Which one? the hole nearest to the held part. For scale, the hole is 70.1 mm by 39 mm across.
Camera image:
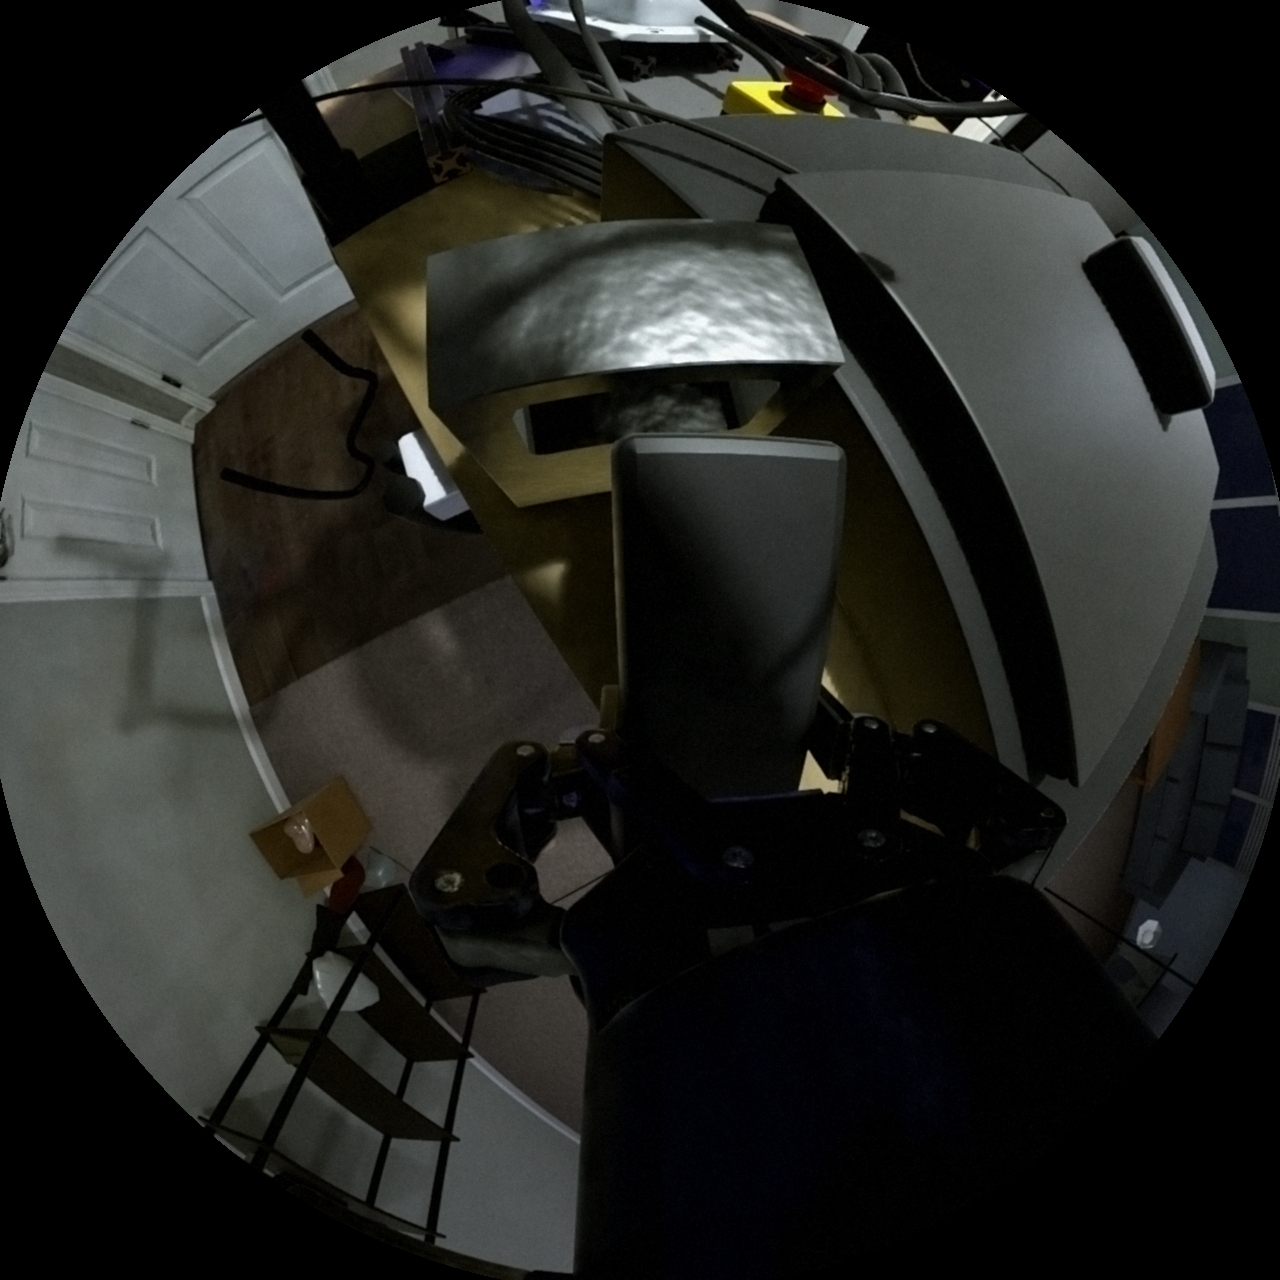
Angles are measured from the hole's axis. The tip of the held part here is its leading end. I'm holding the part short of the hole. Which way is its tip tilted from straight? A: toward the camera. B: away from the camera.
A

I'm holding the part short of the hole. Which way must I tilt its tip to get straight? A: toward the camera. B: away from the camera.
B

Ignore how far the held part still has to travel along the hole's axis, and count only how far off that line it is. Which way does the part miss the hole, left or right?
right

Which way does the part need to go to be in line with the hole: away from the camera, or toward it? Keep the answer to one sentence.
It needs to go toward the camera.

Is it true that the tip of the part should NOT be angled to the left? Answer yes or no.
no

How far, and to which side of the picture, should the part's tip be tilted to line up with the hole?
11° to the left

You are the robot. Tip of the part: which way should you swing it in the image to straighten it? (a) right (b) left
b
